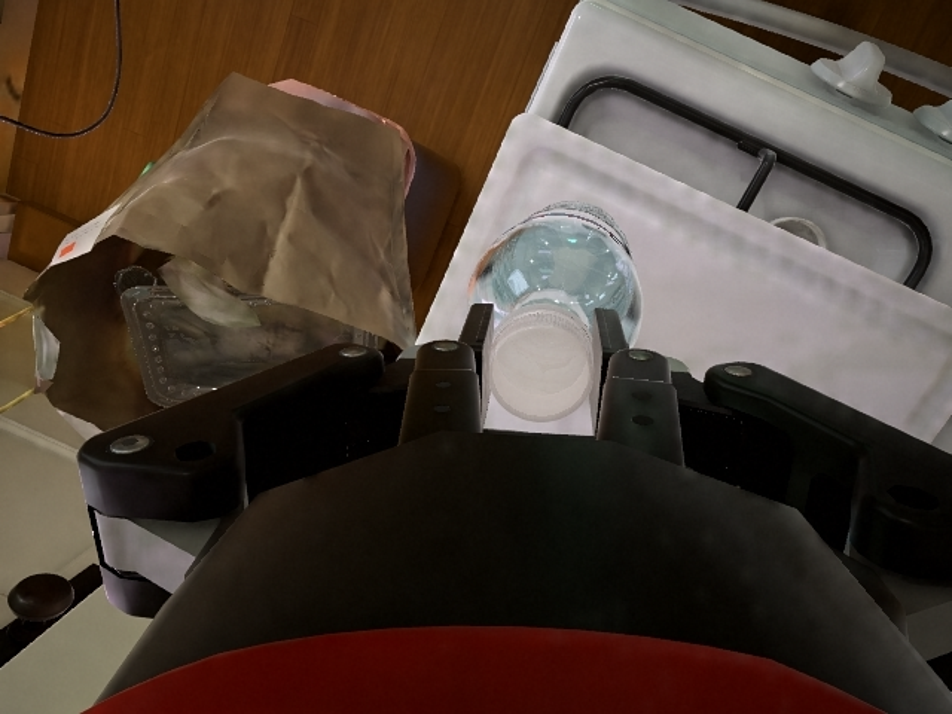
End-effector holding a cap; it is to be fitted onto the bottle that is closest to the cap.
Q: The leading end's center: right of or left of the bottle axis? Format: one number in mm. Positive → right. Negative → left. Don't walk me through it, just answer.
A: 0.2

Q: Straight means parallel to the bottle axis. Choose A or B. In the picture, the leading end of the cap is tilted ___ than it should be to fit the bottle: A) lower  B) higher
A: B

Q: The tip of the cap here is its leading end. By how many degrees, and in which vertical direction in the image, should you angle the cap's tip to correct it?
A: 6° down

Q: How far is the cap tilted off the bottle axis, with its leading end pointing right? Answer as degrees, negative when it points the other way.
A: -3

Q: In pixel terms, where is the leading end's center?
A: x=541, y=354

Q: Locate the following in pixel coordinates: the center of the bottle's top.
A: x=544, y=340

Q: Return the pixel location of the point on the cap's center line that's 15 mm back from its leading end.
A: x=539, y=376

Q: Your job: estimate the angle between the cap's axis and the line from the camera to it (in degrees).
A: 21 degrees

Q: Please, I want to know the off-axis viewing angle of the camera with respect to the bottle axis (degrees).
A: 14 degrees

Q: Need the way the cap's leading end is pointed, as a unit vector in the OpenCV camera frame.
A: [0.11, -0.36, 0.93]

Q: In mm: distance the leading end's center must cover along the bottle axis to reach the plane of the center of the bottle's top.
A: Unclear from nearly end-on: about 12 to 33 mm. A look from the side would settle it.

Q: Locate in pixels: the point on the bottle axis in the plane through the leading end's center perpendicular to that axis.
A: x=540, y=354

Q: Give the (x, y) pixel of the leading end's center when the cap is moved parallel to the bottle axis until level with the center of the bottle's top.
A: x=545, y=340

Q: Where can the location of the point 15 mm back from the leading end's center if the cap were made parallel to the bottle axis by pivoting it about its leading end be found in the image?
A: x=537, y=369

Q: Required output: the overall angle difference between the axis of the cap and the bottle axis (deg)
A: 7 degrees
